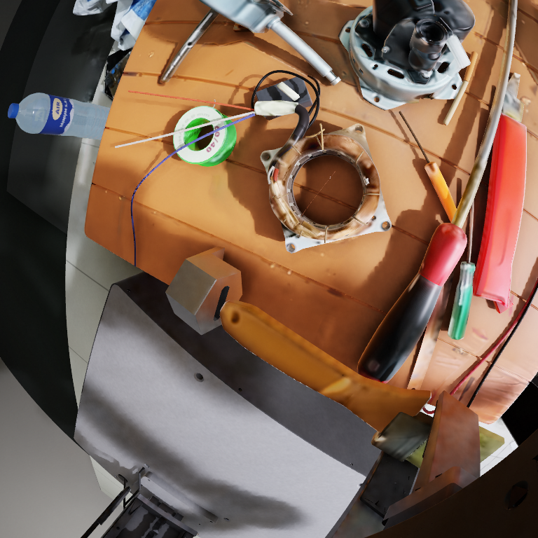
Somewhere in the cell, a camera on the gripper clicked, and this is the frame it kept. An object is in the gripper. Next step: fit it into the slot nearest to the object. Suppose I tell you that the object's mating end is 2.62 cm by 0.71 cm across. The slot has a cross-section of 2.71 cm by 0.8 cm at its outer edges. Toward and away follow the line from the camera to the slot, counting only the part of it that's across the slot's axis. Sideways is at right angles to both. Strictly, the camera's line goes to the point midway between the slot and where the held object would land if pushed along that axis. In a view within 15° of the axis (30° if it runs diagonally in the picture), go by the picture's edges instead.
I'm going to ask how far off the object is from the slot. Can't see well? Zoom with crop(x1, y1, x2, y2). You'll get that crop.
crop(140, 240, 360, 460)
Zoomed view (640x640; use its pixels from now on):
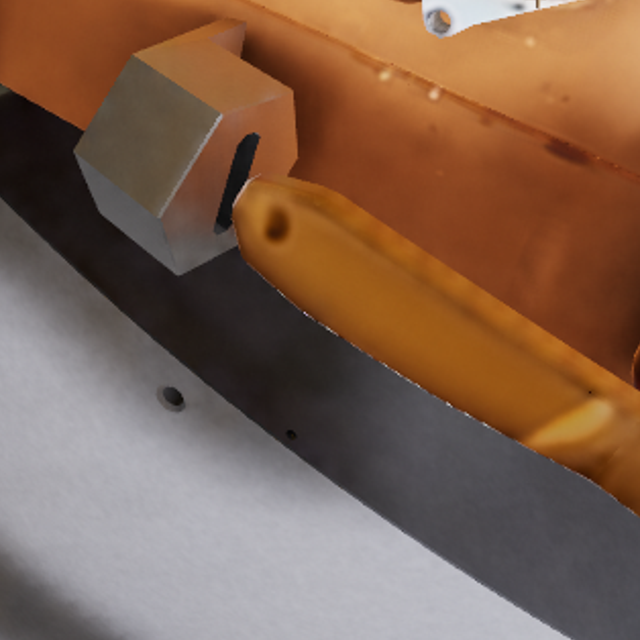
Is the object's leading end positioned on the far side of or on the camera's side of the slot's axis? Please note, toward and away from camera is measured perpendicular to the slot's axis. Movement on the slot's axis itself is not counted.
camera's side
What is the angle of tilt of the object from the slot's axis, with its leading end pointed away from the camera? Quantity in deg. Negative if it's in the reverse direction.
0
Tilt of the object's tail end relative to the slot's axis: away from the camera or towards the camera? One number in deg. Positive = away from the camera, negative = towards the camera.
0
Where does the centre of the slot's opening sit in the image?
[235, 185]
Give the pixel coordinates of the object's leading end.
[238, 197]
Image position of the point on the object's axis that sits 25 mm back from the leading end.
[336, 265]
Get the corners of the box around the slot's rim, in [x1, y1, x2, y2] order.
[214, 132, 259, 234]
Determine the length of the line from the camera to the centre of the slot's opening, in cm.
17.9 cm
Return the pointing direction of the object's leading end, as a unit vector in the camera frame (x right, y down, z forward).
[-0.80, -0.47, 0.37]
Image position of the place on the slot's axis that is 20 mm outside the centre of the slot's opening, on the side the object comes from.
[306, 233]
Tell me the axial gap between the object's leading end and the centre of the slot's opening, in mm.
8.7
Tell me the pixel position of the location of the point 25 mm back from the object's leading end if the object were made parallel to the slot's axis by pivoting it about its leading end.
[337, 264]
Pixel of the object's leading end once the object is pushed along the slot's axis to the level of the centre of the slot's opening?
[208, 175]
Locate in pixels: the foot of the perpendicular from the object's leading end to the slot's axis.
[265, 205]
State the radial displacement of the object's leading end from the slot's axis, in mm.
13.2
